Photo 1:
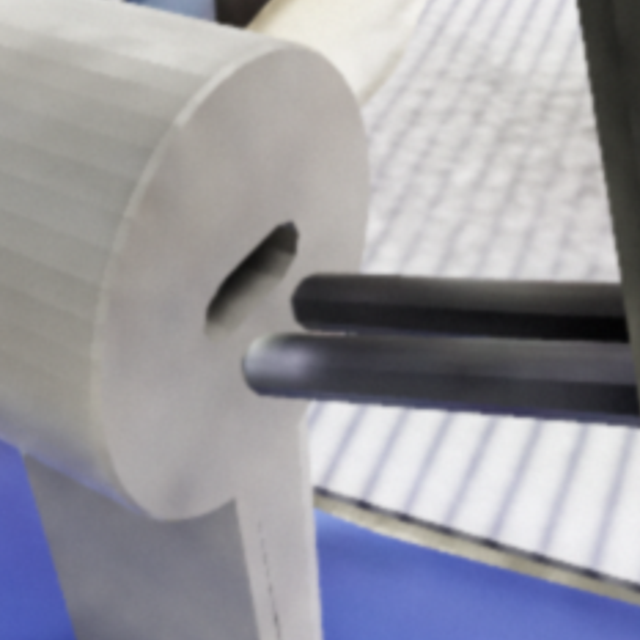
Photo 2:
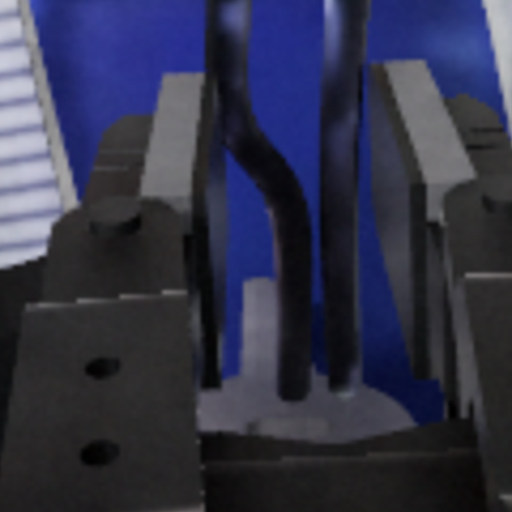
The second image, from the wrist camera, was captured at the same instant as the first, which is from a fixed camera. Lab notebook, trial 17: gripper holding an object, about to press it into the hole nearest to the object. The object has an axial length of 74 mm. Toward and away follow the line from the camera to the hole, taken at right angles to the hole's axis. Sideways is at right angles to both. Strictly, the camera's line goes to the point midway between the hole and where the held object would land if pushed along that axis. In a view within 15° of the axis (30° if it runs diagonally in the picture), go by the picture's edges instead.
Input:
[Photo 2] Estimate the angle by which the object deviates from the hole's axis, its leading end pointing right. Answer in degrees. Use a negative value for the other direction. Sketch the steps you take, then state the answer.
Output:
Leading end at (318, 397)
50 mm back along its center line: (319, 92)
If it were straight, that would be at (321, 50)
The difference has a component of 2.4 px left
At about 7.72 px/mm, that's 2.4 / 7.72 = 0.3 mm
Its rear end leans asin(0.3 / 50) = 0° that way
So: 0
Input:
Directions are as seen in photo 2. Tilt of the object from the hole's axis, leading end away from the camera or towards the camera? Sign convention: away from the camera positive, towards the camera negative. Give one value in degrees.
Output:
18
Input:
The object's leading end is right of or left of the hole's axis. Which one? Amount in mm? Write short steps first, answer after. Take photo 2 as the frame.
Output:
Leading end at (318, 397), hole at (288, 427)
Gap along the axis ≈ 4.7 mm
Pushed straight in, it lands at (318, 428)
Its miss has a component of 30.3 px right
Scale that way ≈ 7.04 px/mm
Offset = 30.3 / 7.04 = 4.3 mm
So: Right, 4.3 mm
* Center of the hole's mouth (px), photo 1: (253, 280)
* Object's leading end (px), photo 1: (274, 330)
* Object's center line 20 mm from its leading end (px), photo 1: (529, 348)
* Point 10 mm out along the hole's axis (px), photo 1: (368, 323)
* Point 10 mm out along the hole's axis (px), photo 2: (288, 361)
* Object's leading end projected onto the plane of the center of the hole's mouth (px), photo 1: (221, 309)
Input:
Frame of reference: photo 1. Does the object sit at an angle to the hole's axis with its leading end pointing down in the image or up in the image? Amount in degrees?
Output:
Down, 14°
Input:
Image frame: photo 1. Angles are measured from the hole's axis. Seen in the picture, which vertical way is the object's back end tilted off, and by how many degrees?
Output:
Up, 14°
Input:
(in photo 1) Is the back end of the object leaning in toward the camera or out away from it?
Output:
toward
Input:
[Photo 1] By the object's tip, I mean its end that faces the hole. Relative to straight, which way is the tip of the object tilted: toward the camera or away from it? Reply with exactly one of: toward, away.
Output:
away
